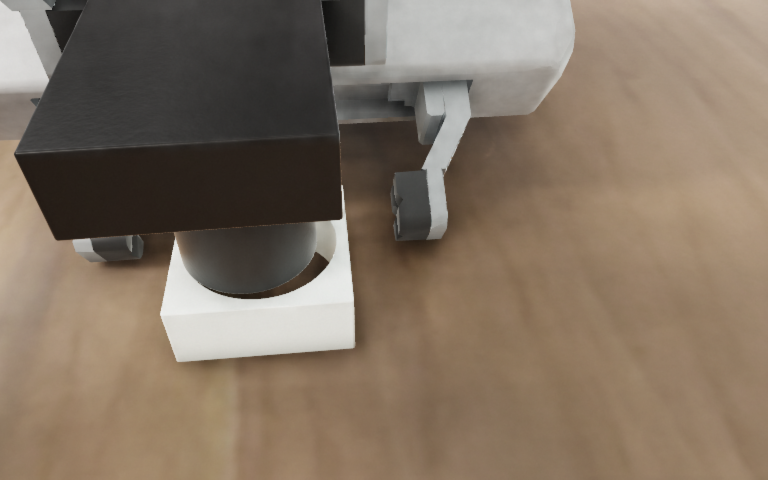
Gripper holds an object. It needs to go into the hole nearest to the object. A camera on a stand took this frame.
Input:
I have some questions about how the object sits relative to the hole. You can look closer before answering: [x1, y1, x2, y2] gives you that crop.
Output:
[0, 0, 470, 470]
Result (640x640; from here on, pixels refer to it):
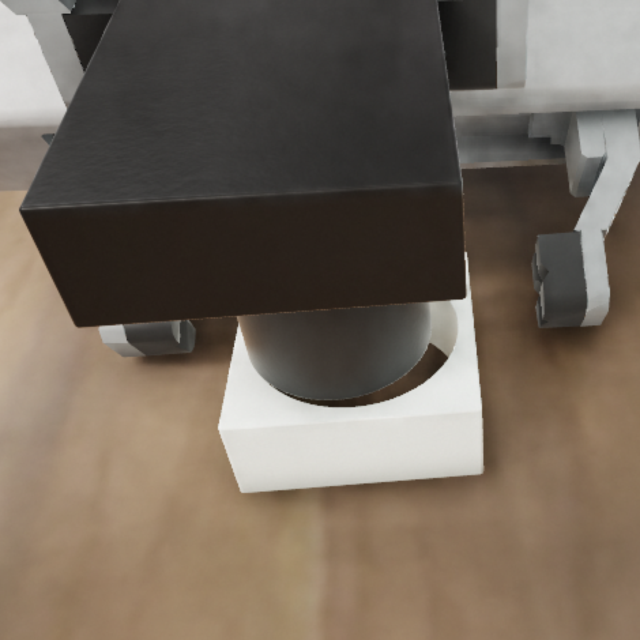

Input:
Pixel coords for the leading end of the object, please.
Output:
(340, 332)

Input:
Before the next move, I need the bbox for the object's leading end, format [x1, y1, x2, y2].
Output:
[247, 273, 431, 402]

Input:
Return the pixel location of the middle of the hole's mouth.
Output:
(355, 330)

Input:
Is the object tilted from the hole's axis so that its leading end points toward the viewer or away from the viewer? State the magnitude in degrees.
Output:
1° away

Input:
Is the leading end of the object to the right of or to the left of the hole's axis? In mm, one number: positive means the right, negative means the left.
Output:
-3.0

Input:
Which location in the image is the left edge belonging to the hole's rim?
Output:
(250, 347)

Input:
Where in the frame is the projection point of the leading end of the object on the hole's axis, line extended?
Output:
(355, 325)

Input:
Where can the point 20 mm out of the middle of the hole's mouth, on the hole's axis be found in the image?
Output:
(342, 251)

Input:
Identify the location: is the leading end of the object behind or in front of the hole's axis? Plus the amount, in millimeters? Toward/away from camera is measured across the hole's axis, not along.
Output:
1.6 mm in front

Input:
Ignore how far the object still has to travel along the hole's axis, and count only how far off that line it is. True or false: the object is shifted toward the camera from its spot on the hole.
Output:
True

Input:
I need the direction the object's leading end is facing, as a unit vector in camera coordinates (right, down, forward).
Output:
[-0.02, 0.71, 0.70]

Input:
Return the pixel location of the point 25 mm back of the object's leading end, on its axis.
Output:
(322, 232)

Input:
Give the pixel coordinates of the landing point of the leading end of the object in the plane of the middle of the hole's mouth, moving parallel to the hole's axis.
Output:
(341, 337)
